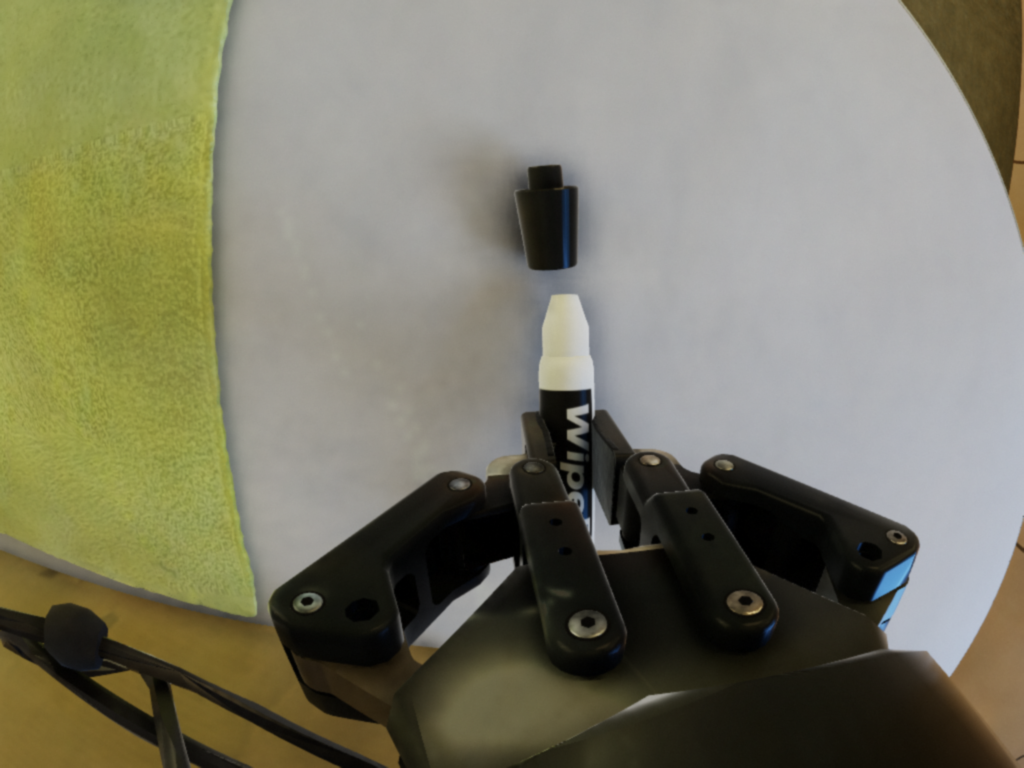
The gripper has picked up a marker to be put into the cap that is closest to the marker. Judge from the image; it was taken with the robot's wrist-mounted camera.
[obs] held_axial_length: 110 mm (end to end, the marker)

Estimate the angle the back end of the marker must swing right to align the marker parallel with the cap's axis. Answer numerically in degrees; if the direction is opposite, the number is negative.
3
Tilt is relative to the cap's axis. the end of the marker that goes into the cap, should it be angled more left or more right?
left
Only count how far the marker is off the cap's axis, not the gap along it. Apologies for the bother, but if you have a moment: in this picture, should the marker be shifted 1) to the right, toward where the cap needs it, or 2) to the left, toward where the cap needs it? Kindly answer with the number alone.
2
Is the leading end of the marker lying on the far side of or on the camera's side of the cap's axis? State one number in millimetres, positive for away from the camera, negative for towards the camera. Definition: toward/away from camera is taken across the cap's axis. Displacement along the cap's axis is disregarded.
0
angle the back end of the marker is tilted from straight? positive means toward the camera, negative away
+17°
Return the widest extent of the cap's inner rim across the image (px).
48
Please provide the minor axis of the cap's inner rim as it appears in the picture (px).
9
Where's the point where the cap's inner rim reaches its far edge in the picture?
(552, 260)
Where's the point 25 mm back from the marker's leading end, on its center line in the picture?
(566, 375)
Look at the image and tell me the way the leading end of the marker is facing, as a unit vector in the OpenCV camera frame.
[-0.02, -0.99, -0.11]
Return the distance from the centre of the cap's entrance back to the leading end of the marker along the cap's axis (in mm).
10
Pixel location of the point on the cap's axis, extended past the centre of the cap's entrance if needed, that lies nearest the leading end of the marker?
(554, 295)
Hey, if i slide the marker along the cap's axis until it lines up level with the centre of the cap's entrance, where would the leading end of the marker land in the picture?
(562, 264)
